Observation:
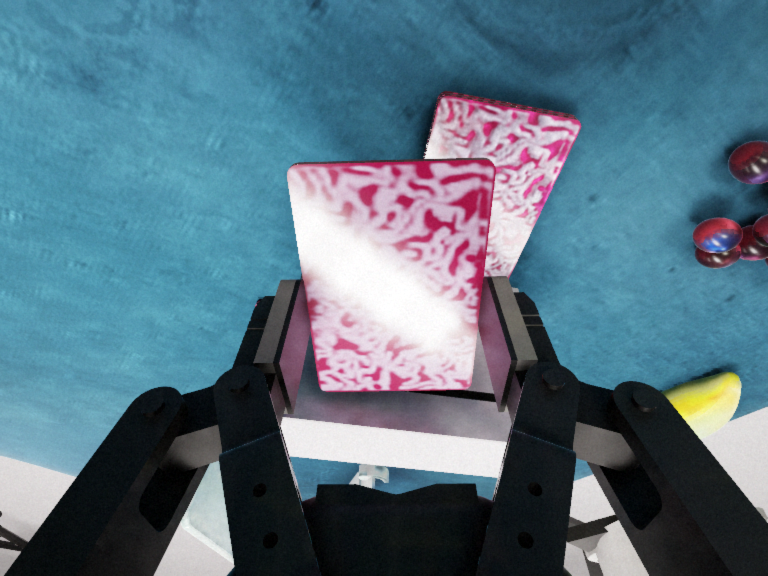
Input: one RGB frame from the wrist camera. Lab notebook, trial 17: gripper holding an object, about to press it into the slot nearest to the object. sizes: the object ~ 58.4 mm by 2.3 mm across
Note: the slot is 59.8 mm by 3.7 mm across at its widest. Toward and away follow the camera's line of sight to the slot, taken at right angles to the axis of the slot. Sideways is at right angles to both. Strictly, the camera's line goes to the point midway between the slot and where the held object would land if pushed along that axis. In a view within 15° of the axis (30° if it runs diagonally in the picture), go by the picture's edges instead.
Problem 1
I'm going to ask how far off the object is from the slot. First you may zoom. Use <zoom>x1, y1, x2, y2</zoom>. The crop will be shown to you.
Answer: <zoom>170, 50, 620, 500</zoom>
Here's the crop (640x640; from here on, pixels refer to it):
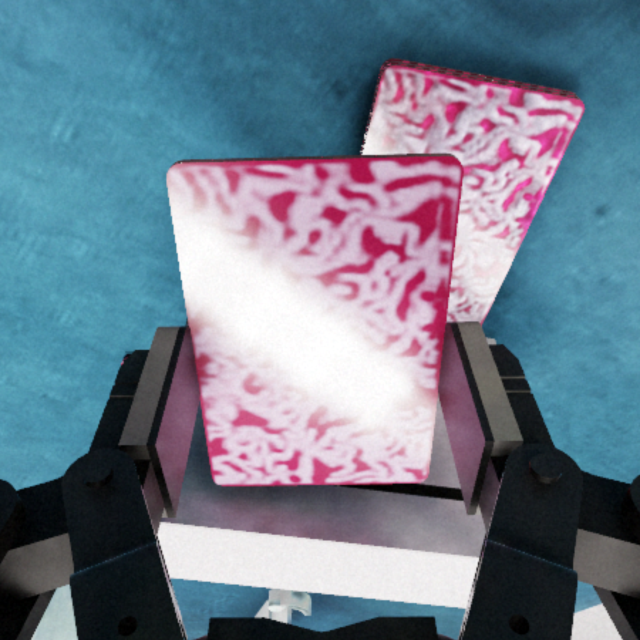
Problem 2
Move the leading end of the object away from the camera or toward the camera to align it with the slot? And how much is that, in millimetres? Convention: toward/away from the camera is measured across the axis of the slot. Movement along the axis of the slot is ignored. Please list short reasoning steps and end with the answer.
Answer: Leading end at [320, 481], slot at [392, 486]
Gap along the axis ≈ 8.4 mm
Pushed straight in, it lands at [314, 498]
Its miss has a component of 41.9 px toward the camera
Scale that way ≈ 2.83 px/mm
Offset = 41.9 / 2.83 = 14.8 mm
Answer: away, 14.8 mm
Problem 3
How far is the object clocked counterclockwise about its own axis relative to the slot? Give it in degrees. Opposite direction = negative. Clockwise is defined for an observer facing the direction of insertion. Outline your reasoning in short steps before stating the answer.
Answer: Across its leading end, its midline runs from [216, 483] to [424, 480]
Matched to the slot, that would run from [216, 482] to [424, 480]
So it's rolled about 1° counterclockwise
Answer: 1
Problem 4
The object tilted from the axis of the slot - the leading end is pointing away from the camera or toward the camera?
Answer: toward
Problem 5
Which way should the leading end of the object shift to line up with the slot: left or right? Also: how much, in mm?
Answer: right, 19.4 mm
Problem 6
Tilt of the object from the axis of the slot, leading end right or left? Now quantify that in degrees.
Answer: right, 14°
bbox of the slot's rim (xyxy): [292, 469, 490, 503]
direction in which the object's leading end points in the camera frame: [0.03, 0.84, 0.54]
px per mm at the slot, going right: 3.5
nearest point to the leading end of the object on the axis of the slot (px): [399, 469]
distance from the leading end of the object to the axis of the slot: 24.4 mm
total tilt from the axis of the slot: 14°
